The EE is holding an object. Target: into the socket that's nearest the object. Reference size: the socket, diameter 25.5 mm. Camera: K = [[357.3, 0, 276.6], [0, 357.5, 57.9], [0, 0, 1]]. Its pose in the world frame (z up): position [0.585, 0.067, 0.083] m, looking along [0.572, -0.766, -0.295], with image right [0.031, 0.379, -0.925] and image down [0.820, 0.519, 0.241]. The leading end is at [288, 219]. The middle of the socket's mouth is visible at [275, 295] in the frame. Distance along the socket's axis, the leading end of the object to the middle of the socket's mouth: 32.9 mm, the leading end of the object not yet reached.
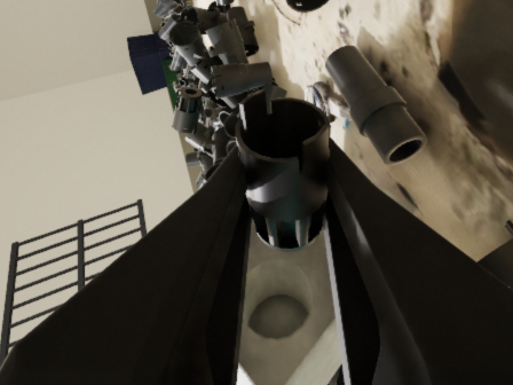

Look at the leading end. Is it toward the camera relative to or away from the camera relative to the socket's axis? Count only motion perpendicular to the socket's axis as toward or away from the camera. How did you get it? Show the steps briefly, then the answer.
Leading end at [288, 219], socket at [275, 295]
Gap along the axis ≈ 32.9 mm
Pushed straight in, it lands at [292, 277]
Its miss has a component of 15.9 px away from the camera
Scale that way ≈ 3.0 px/mm
Offset = 15.9 / 3.0 = 5.3 mm
Answer: Away
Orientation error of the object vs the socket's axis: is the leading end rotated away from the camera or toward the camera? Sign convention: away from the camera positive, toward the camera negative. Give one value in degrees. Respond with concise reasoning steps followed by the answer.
If it were straight, the object would be seen about 35° from end-on
It's seen about 35° from end-on
Its tail end leans 35 - 35 = 0°
Answer: 0
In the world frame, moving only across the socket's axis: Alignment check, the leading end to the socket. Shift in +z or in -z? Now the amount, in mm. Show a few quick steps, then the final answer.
Move right ≈ -6.6 mm, along [-0.02, 0.30, -0.95]
Move away from the camera ≈ -5.3 mm, along [0.08, -0.95, -0.30]
z: -6.6 × -0.95 + -5.3 × -0.3 = 7.9 mm
Answer: +z, 7.9 mm
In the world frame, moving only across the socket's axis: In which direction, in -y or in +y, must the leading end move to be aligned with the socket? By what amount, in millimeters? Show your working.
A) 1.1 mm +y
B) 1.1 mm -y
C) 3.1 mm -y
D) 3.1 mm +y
Move right ≈ -6.6 mm, along [-0.02, 0.30, -0.95]
Move away from the camera ≈ -5.3 mm, along [0.08, -0.95, -0.30]
y: -6.6 × 0.3 + -5.3 × -0.95 = 3.1 mm
Answer: D
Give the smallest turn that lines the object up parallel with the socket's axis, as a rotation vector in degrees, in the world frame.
[0, 0, 0]
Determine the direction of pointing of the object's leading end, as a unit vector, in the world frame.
[1.00, 0.08, 0.00]
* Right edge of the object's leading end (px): [322, 215]
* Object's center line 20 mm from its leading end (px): [285, 175]
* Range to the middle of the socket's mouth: 14.8 cm
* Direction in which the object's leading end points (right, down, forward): [0.06, 0.86, 0.51]
